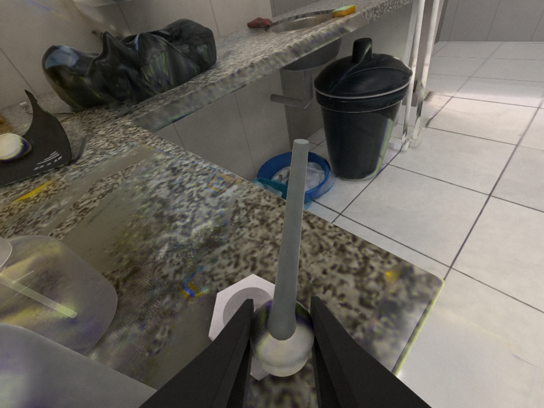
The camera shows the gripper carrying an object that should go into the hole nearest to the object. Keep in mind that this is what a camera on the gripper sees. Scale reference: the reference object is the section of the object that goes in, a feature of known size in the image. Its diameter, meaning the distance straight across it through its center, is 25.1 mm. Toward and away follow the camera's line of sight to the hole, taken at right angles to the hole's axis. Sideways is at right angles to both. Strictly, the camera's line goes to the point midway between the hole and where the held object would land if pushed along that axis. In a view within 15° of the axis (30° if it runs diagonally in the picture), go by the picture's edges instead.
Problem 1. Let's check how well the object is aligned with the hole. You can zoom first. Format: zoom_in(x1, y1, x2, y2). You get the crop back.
zoom_in(130, 148, 390, 408)
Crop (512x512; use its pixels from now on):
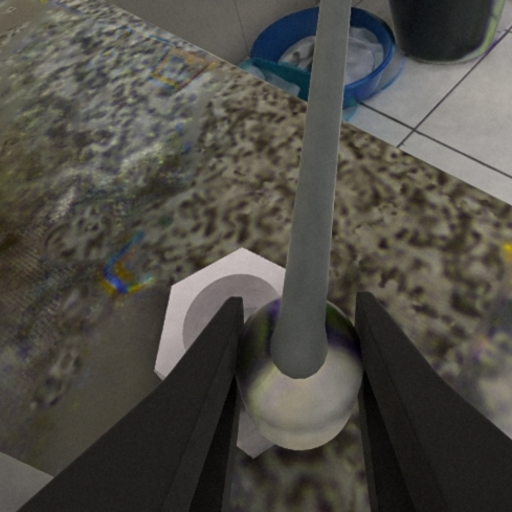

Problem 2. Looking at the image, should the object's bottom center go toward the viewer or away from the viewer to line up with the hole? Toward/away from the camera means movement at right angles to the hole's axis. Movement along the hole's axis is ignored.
Away

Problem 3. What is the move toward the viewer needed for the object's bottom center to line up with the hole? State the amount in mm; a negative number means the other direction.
-22

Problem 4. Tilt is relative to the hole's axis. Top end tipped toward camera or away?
toward

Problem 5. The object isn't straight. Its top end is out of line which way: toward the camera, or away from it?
toward

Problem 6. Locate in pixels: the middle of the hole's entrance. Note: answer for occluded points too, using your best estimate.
(233, 322)

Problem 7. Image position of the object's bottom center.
(298, 381)

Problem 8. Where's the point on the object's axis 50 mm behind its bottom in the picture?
(299, 289)

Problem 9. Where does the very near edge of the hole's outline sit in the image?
(255, 371)

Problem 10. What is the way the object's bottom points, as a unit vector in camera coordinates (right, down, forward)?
[0.03, 0.67, 0.74]

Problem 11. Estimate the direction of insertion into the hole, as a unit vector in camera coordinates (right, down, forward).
[0.17, 0.72, 0.68]

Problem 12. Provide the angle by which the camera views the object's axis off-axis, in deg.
13.8 degrees

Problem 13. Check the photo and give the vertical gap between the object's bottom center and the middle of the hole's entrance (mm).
3 mm

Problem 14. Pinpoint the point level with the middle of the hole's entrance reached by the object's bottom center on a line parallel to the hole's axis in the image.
(300, 387)

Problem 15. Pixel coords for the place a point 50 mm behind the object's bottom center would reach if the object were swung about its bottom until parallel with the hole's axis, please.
(252, 266)
